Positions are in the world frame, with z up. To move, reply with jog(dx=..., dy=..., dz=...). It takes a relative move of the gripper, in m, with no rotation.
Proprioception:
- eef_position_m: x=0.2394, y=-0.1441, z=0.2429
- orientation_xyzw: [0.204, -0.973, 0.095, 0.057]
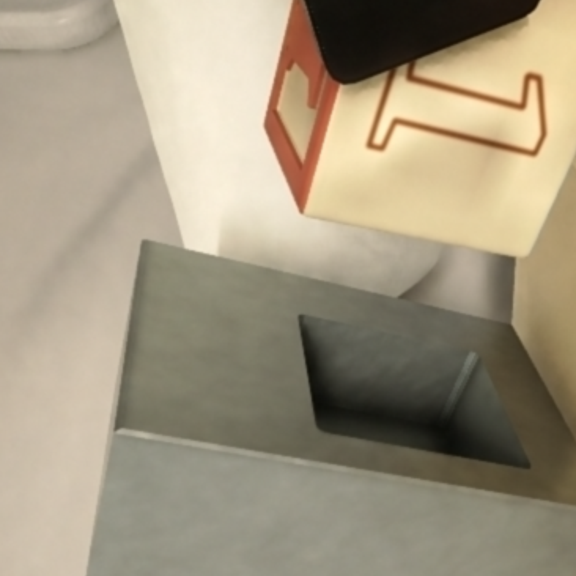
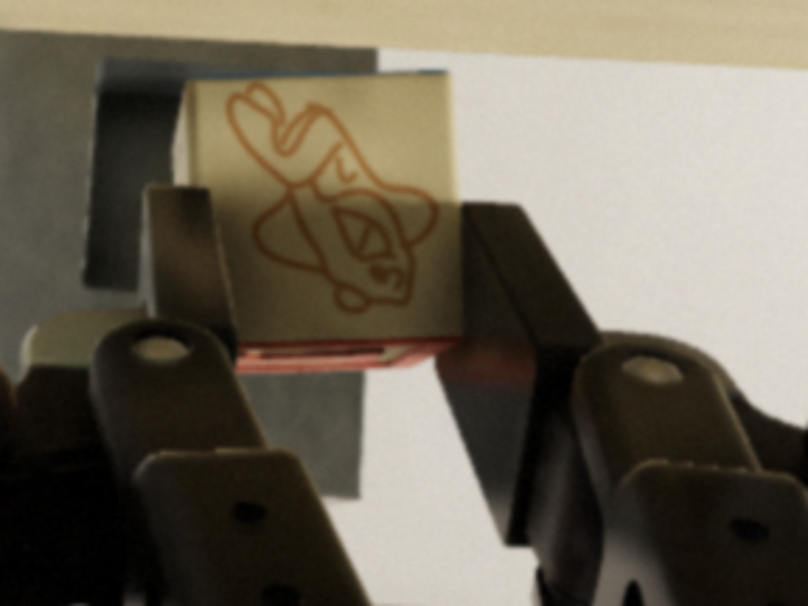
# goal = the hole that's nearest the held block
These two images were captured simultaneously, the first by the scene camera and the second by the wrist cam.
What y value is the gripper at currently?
-0.1441 m
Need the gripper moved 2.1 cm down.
jog(dx=0.0000, dy=0.0000, dz=-0.0210)
